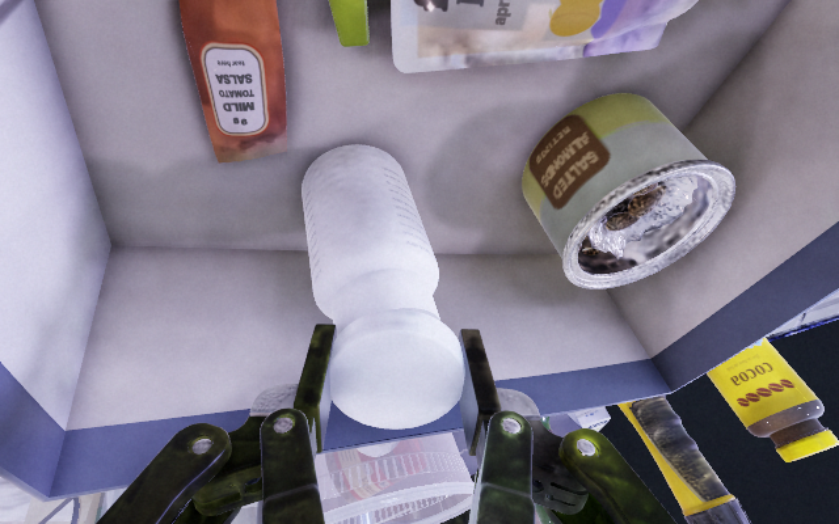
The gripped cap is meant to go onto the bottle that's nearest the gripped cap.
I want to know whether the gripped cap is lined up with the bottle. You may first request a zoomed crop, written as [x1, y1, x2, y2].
[300, 260, 490, 450]
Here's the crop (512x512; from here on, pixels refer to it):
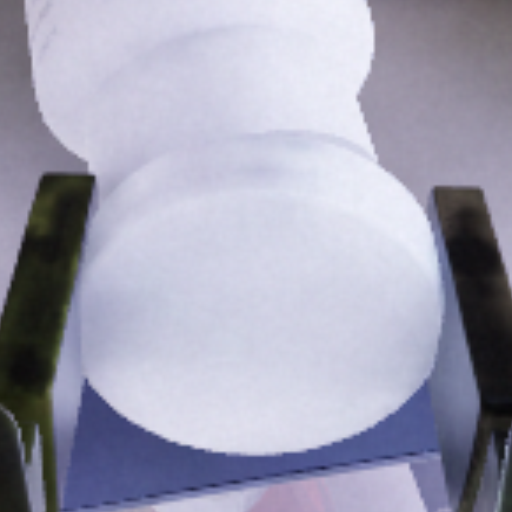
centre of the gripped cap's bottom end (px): (260, 271)
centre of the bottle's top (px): (244, 213)
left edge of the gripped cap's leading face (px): (87, 295)
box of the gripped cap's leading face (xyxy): [81, 133, 436, 389]
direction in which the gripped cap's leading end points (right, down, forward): [-0.04, -0.52, 0.85]
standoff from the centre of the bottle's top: 11 mm
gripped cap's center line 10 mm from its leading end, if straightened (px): (277, 341)
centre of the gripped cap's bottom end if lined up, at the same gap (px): (261, 286)
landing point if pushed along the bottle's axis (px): (242, 197)
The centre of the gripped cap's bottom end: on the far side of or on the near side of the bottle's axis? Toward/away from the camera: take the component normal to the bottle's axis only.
near side
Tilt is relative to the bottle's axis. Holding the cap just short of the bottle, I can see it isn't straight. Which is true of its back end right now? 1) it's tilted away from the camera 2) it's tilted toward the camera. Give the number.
2
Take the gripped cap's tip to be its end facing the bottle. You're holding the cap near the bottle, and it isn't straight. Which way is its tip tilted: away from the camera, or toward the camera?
away
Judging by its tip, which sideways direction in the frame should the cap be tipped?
Left
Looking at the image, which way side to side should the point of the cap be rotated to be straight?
Left
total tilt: 23 degrees
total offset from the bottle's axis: 5 mm
